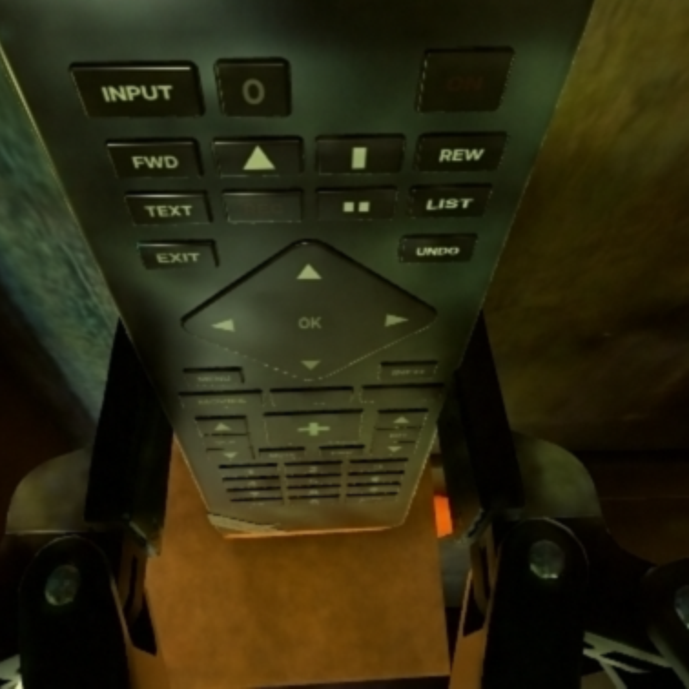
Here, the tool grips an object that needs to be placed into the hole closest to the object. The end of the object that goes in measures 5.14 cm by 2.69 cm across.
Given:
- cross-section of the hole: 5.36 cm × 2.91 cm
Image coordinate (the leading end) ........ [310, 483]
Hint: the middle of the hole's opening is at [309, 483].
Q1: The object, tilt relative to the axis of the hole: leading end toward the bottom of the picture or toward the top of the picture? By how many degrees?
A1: 17.2° down

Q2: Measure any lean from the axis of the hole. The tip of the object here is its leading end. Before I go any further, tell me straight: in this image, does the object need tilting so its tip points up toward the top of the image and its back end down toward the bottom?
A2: Yes

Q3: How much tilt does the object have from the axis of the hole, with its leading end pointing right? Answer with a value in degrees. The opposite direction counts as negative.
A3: +1.4

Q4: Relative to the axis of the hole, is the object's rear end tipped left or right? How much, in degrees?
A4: 1.4° left

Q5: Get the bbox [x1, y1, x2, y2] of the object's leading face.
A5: [224, 437, 395, 535]

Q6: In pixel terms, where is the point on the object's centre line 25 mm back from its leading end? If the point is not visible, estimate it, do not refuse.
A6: [308, 452]

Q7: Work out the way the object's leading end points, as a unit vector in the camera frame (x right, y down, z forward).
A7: [-0.01, 0.61, 0.79]

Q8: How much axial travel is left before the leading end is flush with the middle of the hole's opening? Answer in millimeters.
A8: Hard to tell from nearly end-on: about 10 to 33 mm. A side view would help.

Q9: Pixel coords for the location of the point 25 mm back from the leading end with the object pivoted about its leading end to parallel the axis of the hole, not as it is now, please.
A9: [311, 482]

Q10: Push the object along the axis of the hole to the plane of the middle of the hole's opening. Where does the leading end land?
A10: [309, 484]
